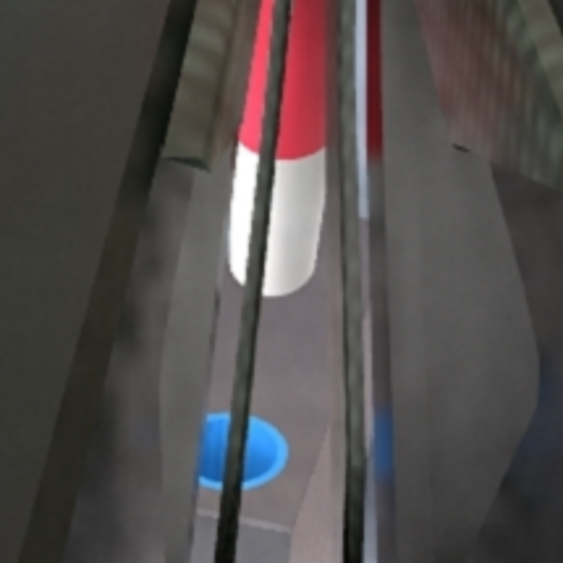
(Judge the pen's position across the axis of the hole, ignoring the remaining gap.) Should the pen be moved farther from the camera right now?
Yes
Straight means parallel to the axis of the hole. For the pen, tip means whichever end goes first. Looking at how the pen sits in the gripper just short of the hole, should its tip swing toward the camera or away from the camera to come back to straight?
Its tip should swing 21° toward the camera.
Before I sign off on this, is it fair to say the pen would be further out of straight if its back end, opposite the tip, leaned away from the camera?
No
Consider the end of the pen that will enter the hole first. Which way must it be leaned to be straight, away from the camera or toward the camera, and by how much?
Toward the camera, 21°
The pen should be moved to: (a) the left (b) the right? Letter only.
a
